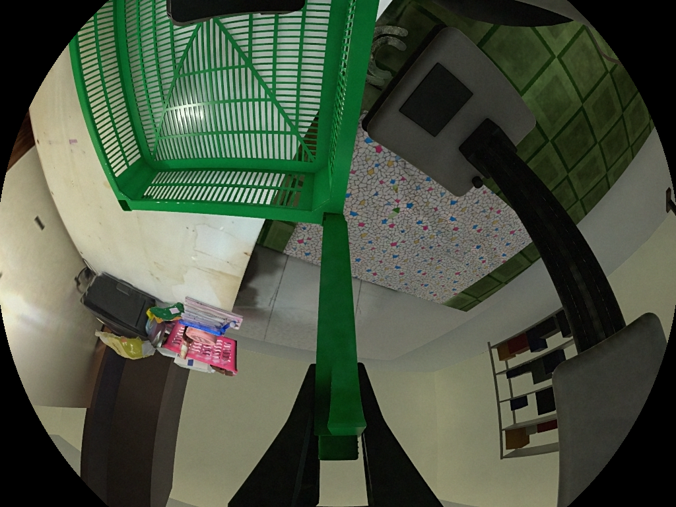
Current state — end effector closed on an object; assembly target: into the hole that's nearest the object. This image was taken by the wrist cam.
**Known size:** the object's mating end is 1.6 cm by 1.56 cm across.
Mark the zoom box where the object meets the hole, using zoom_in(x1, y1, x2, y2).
zoom_in(290, 200, 390, 300)
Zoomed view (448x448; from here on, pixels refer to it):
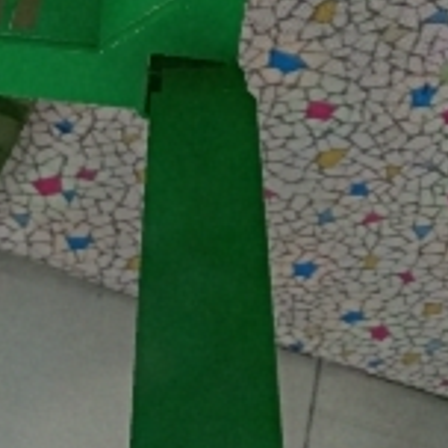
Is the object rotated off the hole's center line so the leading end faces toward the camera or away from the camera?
away
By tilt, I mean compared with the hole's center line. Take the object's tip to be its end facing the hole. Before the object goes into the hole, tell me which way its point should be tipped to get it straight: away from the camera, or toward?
Toward
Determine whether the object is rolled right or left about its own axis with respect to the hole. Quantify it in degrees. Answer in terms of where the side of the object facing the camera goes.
left, 8°
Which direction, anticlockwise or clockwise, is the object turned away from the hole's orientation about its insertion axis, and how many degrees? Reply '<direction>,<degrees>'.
anticlockwise,8
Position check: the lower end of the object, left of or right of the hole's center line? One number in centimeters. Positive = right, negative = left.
0.39
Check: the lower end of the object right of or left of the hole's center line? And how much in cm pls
right, 0.39 cm
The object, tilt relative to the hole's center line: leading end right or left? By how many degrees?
left, 3°
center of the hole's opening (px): (185, 89)
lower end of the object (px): (205, 101)
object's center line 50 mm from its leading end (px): (207, 279)
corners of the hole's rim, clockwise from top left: (147, 52), (232, 62), (222, 123), (142, 114)
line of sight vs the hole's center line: 42°
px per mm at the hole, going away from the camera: 3.8
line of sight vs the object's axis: 33°
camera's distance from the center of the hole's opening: 20.5 cm
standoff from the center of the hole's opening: 0.31 cm
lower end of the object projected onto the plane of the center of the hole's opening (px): (205, 90)
